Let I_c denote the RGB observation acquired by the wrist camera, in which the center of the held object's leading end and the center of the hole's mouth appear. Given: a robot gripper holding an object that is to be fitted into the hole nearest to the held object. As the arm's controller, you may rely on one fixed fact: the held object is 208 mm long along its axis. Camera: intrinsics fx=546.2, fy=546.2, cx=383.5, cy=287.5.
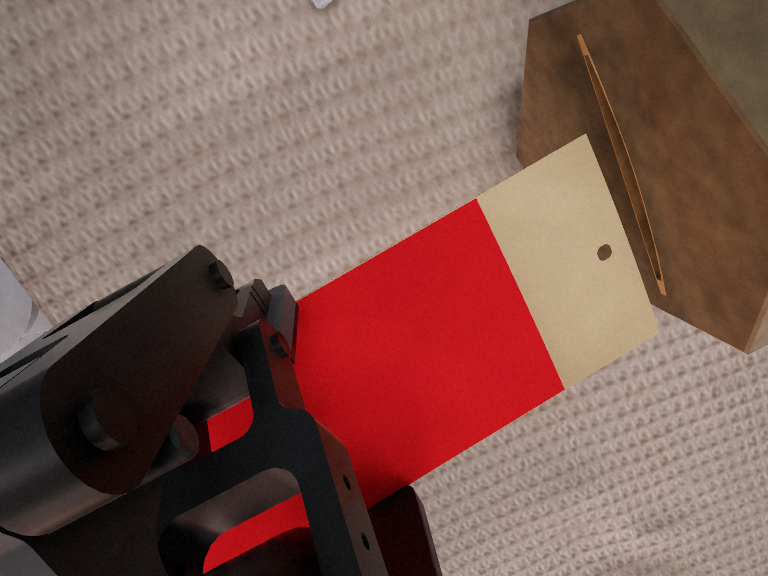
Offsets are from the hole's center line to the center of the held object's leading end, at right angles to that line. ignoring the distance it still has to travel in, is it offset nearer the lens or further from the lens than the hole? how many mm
further from the lens, 3 mm
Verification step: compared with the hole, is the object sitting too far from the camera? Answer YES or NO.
YES
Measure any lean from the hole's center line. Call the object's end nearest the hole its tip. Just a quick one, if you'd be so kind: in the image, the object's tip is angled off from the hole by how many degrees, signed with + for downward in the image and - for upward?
-2°
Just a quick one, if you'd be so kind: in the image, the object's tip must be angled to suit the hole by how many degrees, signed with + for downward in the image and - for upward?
+2°
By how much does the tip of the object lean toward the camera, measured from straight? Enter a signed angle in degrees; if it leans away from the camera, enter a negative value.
-3°
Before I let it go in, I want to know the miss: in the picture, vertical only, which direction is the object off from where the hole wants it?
Down
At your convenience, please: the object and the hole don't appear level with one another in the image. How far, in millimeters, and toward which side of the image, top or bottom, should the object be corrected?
Toward the top, 16 mm
